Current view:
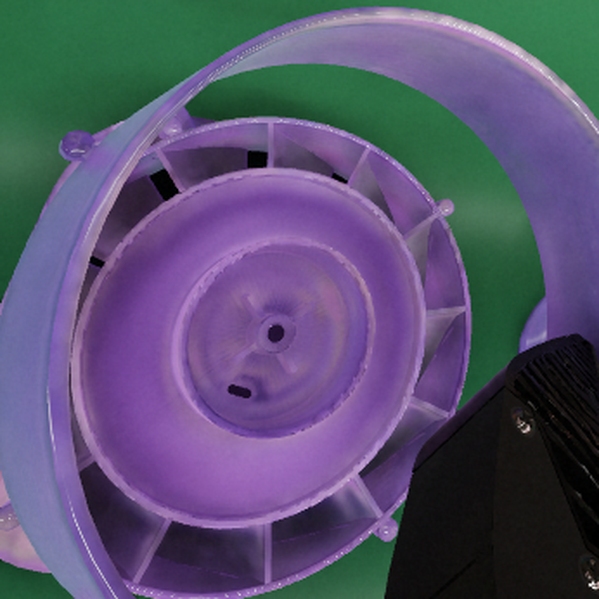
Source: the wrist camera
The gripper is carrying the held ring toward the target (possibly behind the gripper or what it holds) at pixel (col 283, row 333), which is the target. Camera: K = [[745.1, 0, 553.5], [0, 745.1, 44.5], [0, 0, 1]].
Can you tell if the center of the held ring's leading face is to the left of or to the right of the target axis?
right

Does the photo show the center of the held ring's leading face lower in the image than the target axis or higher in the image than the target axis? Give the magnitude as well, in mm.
higher, 4 mm

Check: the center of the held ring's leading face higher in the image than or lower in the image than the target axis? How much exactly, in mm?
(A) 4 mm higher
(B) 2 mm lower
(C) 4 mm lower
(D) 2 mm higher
A

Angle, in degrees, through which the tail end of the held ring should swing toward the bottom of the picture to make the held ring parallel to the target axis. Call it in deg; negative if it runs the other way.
0.6

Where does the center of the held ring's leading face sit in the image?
(333, 316)

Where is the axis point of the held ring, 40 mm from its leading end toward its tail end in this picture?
(413, 311)

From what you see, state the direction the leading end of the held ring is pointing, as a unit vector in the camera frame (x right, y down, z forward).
[-0.60, 0.30, 0.74]

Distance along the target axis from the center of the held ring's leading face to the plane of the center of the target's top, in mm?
Can't tell exactly when looking along the axis: probably 18 to 42 mm. A look from the side would settle it.

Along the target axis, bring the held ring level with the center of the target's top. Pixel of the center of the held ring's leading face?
(297, 319)

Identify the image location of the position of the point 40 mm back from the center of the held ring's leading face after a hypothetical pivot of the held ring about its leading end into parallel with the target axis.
(391, 313)

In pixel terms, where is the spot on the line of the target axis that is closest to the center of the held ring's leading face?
(317, 333)

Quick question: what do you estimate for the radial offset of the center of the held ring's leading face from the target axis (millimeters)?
5 mm
